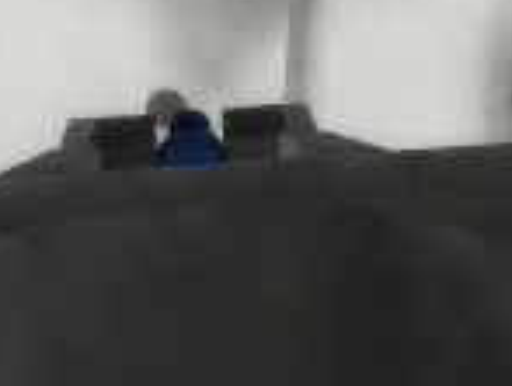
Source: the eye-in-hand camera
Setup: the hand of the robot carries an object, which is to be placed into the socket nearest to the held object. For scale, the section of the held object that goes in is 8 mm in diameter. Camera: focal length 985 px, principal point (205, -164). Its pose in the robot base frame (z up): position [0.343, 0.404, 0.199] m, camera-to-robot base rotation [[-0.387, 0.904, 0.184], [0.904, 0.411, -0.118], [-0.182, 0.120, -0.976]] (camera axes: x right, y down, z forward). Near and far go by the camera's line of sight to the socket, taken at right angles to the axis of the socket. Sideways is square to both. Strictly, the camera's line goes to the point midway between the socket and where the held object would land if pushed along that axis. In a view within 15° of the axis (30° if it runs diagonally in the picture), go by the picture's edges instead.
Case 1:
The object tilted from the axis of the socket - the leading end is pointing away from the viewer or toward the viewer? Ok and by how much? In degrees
Away, 12°

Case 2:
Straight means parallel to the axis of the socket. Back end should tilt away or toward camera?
away

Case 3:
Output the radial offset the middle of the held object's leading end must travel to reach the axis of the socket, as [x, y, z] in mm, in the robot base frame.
[2.9, -6.1, 0.0]

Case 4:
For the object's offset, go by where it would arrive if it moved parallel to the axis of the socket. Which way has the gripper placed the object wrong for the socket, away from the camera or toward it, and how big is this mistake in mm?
Toward the camera, 3 mm.

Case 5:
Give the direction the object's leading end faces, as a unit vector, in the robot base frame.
[0.20, -0.14, -0.97]

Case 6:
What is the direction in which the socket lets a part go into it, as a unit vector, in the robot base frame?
[0.00, 0.00, -1.00]

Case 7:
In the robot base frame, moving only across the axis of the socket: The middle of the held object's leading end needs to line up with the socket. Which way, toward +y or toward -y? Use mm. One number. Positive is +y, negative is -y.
-6

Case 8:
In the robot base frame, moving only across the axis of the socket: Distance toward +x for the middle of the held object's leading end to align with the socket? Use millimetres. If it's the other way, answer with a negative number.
+3

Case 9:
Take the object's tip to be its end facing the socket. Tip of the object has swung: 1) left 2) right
1

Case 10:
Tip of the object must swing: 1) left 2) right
2
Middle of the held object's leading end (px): (189, 128)
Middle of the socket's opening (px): (166, 108)
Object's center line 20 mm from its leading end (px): (191, 162)
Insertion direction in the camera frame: [0.18, -0.12, 0.98]
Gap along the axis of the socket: 9 mm
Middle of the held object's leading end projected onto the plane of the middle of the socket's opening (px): (199, 110)
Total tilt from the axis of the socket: 14°
